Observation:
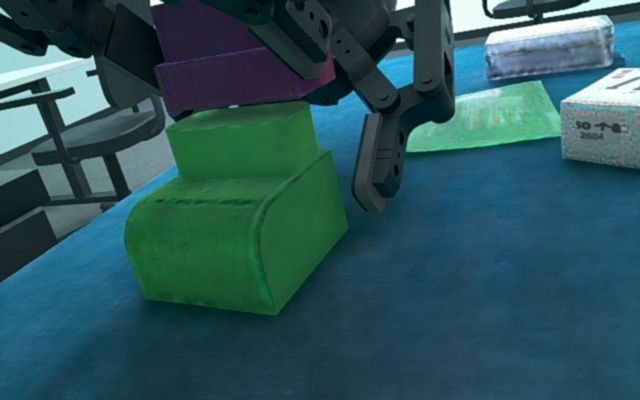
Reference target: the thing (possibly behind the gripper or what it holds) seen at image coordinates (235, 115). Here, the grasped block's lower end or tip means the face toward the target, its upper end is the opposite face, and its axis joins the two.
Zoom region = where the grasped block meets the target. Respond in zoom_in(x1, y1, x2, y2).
zoom_in(70, 0, 420, 350)
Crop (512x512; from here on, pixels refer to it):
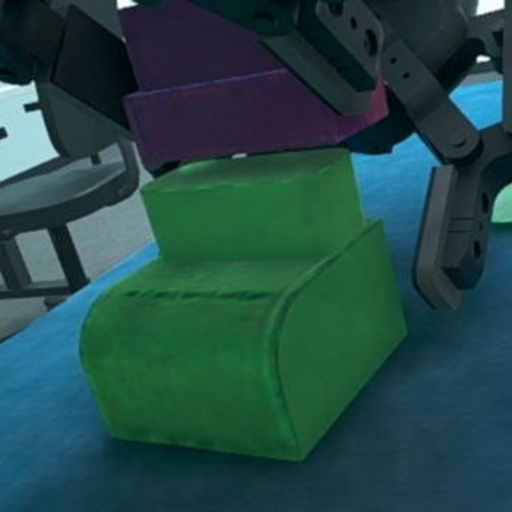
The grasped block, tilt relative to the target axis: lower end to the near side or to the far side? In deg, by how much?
0°
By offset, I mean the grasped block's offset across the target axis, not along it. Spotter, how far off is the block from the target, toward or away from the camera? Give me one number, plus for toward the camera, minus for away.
-4.2 mm
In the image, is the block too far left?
No
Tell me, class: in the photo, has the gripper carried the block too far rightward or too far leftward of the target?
It has carried it too far rightward.
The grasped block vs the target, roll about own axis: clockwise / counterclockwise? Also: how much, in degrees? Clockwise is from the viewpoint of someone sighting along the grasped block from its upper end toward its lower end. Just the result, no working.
0°
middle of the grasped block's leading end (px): (263, 140)
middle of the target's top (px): (242, 169)
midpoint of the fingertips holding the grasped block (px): (247, 95)
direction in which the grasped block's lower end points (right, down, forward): [0.21, 0.90, 0.38]
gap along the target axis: 5.4 mm
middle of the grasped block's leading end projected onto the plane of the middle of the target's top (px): (268, 159)
